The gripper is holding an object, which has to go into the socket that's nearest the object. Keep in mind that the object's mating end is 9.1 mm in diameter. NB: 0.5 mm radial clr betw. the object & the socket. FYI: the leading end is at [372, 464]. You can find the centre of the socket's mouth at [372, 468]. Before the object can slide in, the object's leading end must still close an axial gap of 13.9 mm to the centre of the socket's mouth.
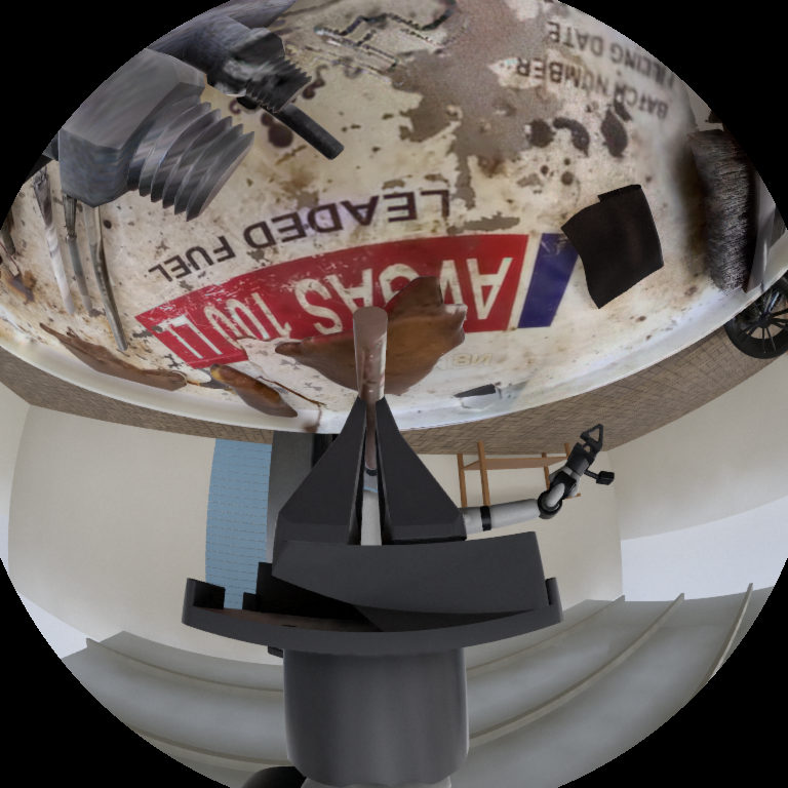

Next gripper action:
Tilt the object's rear end 14.5° toward the bottom of the picture, pivoting on its leading end. Then push it straight in.
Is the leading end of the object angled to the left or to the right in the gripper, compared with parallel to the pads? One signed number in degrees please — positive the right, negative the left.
0.9
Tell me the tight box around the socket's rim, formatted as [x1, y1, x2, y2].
[365, 461, 380, 476]
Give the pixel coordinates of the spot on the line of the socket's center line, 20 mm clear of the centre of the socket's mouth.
[372, 462]
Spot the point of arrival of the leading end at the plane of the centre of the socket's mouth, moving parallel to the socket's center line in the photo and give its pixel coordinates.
[372, 468]
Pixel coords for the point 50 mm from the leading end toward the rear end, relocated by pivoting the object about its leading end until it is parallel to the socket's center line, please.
[371, 441]
